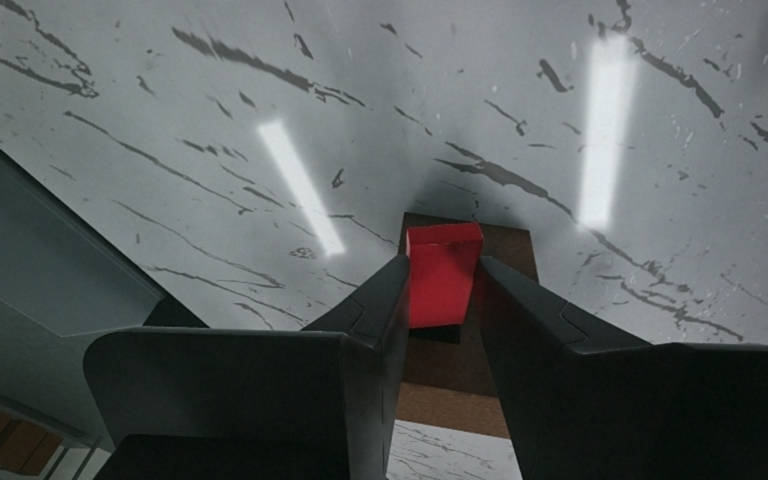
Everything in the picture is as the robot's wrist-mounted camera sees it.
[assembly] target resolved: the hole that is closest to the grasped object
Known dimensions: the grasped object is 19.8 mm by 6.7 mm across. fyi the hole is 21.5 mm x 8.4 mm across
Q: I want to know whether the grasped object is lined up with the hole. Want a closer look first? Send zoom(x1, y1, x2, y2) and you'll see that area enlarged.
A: zoom(330, 190, 500, 360)
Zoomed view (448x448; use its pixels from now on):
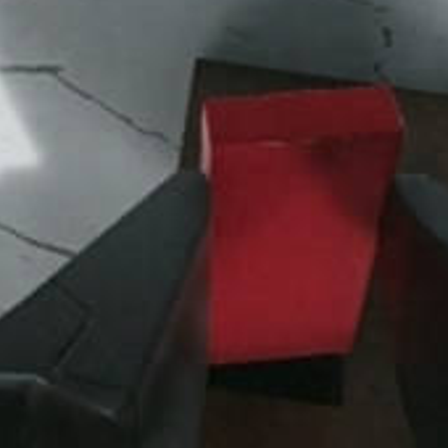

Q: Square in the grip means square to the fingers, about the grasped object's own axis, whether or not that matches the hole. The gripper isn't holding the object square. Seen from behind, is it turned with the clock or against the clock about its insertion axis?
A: It's turned against the clock.

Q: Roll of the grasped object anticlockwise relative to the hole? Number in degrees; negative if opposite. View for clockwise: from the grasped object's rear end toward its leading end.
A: 13

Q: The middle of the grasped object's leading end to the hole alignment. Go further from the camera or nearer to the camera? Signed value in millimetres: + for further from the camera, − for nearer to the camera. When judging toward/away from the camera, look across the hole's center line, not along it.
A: -0.6

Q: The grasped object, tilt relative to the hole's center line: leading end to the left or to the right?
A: Right

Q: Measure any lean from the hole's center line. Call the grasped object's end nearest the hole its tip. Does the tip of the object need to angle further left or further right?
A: Further left

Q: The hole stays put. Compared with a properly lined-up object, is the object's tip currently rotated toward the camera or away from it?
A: The tip is rotated 4° away from the camera.

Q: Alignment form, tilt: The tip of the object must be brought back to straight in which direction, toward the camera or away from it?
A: The tip must be brought back 4° toward the camera.

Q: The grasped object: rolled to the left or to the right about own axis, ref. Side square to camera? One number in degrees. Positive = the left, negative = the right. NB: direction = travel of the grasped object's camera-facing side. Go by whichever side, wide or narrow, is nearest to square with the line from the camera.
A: -17

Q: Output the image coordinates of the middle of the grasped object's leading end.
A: (272, 338)

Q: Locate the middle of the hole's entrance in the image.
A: (264, 368)

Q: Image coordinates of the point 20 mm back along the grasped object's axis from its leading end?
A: (284, 250)

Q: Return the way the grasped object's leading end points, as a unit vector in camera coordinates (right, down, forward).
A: [0.03, 0.67, 0.74]

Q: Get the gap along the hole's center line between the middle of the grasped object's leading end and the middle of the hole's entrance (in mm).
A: 6.5

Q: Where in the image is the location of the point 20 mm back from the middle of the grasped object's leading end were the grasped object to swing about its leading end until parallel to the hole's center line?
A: (300, 244)

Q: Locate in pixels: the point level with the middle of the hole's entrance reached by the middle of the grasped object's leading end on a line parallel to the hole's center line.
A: (265, 364)
